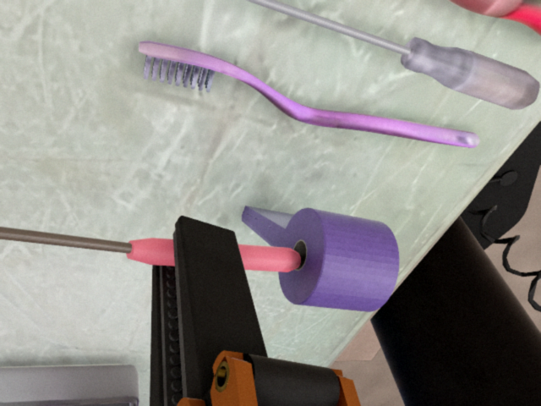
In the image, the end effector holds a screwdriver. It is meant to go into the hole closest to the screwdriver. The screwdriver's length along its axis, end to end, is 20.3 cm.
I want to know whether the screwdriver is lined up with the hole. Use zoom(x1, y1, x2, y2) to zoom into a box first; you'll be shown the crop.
zoom(220, 200, 340, 320)
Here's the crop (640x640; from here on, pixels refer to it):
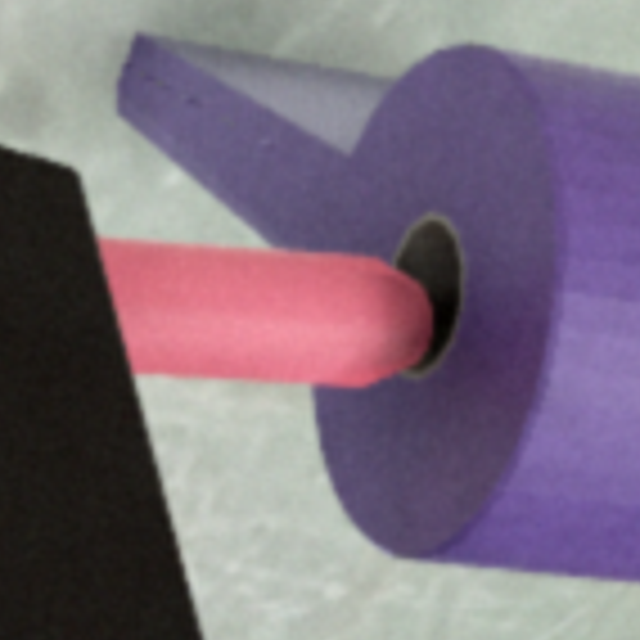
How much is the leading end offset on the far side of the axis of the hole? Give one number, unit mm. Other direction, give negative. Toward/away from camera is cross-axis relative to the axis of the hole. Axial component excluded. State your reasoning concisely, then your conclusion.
Leading end at x=402, y=324, hole at x=423, y=296
Gap along the axis ≈ 2.9 mm
Pushed straight in, it lands at x=434, y=328
Its miss has a component of 15.5 px toward the camera
Scale that way ≈ 5.98 px/mm
Offset = 15.5 / 5.98 = 2.6 mm
Final answer: -2.6
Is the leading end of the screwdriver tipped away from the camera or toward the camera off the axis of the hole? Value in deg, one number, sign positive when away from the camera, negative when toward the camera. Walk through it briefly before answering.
If it were straight, the screwdriver would be seen about 63° from end-on
It's seen about 46° from end-on
Its back end leans 63 - 46 = 17° toward the camera, so its leading end points away from the camera
Final answer: 17
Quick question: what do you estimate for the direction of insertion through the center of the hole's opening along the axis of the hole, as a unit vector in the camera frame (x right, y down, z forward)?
[0.90, 0.17, 0.40]
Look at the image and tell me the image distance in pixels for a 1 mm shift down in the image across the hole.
12.8
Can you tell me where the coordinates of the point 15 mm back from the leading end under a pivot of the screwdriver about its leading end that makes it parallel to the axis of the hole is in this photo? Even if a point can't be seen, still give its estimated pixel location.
x=226, y=299
